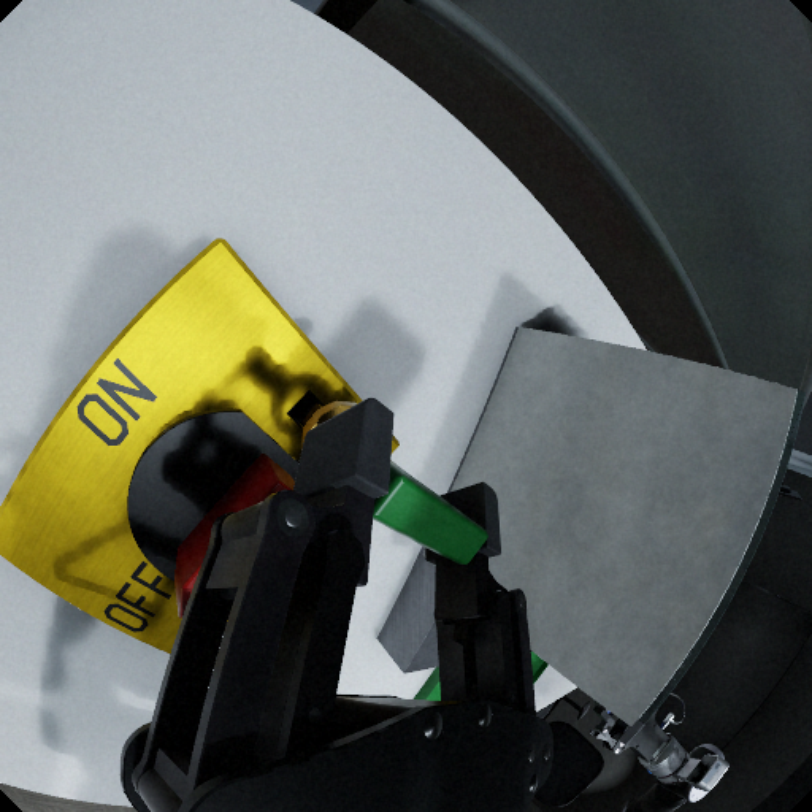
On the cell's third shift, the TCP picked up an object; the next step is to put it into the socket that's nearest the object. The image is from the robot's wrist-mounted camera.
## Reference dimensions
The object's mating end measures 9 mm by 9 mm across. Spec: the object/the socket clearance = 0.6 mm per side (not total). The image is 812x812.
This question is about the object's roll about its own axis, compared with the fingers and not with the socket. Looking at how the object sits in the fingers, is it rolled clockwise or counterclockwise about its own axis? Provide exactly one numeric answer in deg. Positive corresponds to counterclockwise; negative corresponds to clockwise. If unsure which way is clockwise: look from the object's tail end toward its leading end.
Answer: -2
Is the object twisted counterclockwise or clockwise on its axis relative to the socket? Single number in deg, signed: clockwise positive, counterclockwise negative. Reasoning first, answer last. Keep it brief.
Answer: Across its leading end, its midline runs from (309, 426) to (322, 408)
Matched to the socket, that would run from (307, 425) to (323, 409)
So it's rolled about 8° counterclockwise
Answer: -8
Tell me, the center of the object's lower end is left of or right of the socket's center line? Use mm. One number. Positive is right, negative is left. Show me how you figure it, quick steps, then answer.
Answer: Leading end at (315, 417), socket at (308, 412)
Gap along the axis ≈ 0.8 mm
Pushed straight in, it lands at (314, 417)
Its miss has a component of 6.1 px right
Scale that way ≈ 2.65 px/mm
Offset = 6.1 / 2.65 = 2.3 mm
Answer: 2.3
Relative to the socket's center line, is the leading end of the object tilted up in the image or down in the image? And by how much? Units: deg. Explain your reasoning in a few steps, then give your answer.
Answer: Leading end at (315, 417)
50 mm back along its center line: (380, 476)
If it were straight, that would be at (382, 474)
The difference has a component of 1.5 px down in the image
At about 3.5 px/mm, that's 1.5 / 3.5 = 0.4 mm
Its tail end leans asin(0.4 / 50) = 0° that way
Answer: 0°
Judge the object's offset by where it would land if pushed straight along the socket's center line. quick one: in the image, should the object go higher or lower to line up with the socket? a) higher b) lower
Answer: a
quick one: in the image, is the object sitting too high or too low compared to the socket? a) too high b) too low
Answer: b
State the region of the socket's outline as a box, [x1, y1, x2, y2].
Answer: [288, 391, 327, 432]
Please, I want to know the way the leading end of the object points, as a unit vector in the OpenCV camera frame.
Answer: [-0.52, -0.27, 0.81]
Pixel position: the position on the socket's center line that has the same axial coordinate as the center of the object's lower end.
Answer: (309, 412)
